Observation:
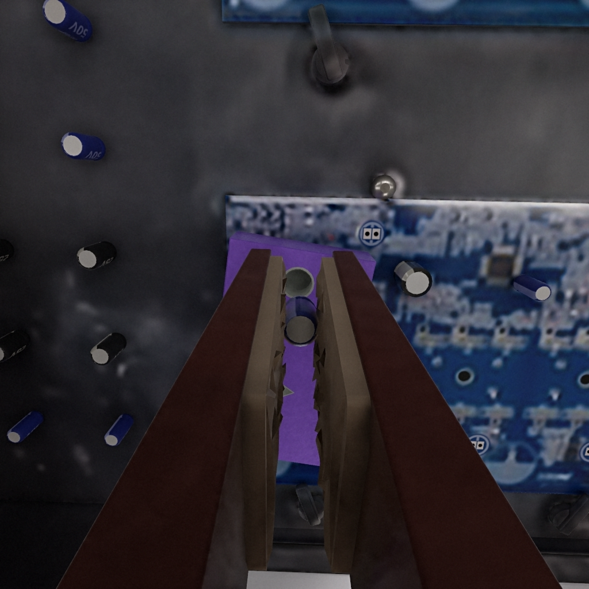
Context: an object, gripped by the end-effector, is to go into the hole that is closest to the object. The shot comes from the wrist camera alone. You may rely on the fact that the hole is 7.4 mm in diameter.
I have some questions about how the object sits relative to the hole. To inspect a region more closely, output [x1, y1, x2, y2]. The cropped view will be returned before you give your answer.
[230, 220, 380, 370]
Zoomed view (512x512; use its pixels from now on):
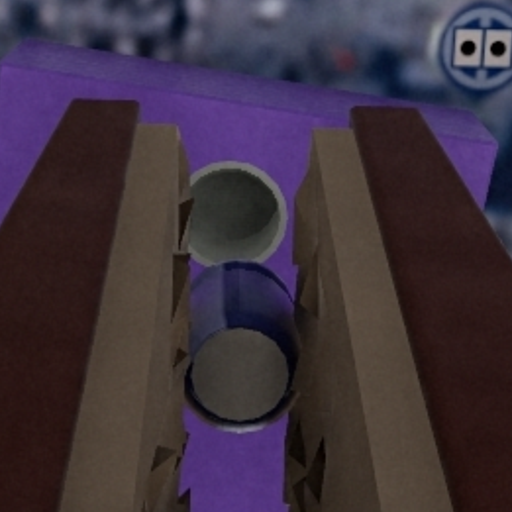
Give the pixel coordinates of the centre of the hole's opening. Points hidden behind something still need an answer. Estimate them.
[230, 217]
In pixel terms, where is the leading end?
[237, 311]
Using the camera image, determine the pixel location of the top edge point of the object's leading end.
[238, 256]
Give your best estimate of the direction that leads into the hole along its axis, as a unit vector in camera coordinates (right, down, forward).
[0.02, -0.29, 0.96]
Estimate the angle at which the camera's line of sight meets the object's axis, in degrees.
16°
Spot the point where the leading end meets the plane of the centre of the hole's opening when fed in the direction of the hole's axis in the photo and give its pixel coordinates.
[241, 195]
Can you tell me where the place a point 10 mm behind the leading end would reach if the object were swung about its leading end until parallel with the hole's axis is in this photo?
[235, 378]
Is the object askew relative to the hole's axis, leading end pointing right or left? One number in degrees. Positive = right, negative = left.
-1
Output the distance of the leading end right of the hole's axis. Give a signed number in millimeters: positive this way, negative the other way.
1
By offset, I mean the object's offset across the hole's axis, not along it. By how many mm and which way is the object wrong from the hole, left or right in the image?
1 mm right
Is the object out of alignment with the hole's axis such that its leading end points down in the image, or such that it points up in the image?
Down
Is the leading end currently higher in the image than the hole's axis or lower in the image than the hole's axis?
Higher
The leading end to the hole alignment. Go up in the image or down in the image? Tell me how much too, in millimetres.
Down, 2 mm
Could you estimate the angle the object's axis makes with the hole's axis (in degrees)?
3°
